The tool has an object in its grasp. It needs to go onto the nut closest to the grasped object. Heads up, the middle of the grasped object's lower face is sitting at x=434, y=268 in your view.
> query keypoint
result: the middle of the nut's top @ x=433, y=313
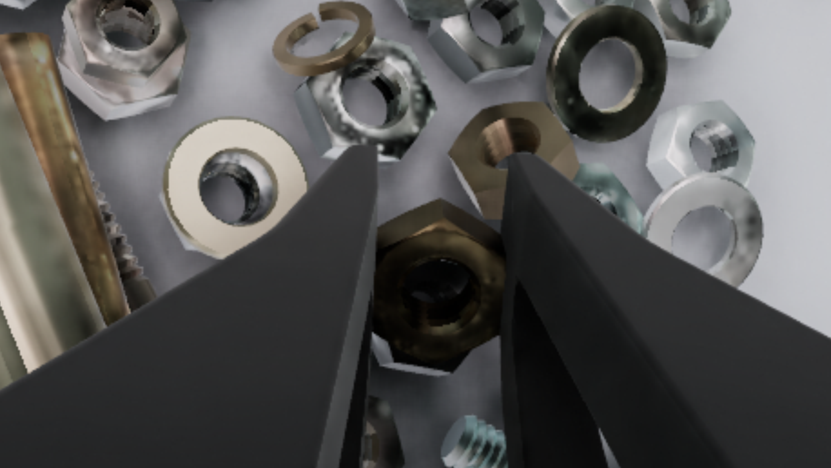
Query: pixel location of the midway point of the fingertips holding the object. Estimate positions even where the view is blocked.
x=440, y=200
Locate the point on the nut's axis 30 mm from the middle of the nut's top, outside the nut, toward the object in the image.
x=551, y=276
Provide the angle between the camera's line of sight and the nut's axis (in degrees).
22
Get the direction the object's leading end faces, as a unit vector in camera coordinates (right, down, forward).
[-0.11, -0.39, 0.91]
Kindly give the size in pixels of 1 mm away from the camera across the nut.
8.2
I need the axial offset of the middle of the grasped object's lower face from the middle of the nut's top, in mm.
6.0
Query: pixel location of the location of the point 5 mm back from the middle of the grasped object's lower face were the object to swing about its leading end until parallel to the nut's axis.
x=451, y=261
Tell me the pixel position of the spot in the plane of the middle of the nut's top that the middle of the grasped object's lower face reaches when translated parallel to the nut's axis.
x=415, y=276
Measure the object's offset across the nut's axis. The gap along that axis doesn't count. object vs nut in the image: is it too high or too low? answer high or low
high
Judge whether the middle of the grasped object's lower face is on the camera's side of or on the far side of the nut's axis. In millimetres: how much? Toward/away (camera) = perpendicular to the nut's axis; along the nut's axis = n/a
0.6 mm to the camera's side
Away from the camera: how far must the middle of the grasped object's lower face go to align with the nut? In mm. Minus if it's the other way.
0.6
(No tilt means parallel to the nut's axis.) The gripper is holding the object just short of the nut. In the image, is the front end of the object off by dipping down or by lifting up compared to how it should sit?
up
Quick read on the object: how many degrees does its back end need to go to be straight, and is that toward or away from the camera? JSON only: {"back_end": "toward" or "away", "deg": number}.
{"back_end": "away", "deg": 28}
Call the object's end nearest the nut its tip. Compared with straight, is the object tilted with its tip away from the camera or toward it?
It's tilted with its tip away from the camera.
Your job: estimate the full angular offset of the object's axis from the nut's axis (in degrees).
37
